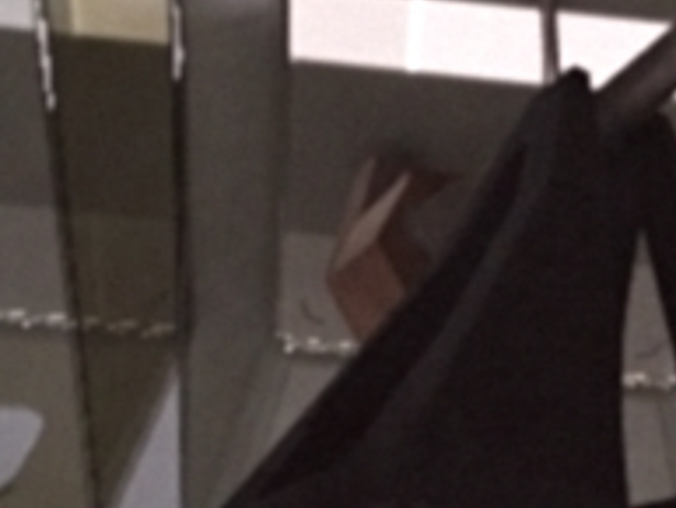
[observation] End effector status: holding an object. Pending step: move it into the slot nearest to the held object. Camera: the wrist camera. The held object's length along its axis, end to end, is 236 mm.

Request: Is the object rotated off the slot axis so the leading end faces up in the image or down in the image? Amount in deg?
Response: 9° down

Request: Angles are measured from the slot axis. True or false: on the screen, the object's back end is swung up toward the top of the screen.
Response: True

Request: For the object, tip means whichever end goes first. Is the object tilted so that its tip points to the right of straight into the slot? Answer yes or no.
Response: no

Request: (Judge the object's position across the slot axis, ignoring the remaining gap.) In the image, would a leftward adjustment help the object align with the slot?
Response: No

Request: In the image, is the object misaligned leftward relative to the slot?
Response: Yes

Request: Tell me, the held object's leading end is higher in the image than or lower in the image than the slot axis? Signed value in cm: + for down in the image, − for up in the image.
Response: 0.16

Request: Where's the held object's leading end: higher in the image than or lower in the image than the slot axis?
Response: Lower

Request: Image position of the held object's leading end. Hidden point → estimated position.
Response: (436, 242)

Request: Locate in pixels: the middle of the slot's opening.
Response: (452, 240)

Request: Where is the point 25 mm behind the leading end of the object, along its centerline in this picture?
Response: (491, 197)

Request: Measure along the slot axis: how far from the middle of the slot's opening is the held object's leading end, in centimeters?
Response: 0.27 cm

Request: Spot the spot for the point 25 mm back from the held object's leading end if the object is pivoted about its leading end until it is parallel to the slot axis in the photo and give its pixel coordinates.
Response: (478, 214)
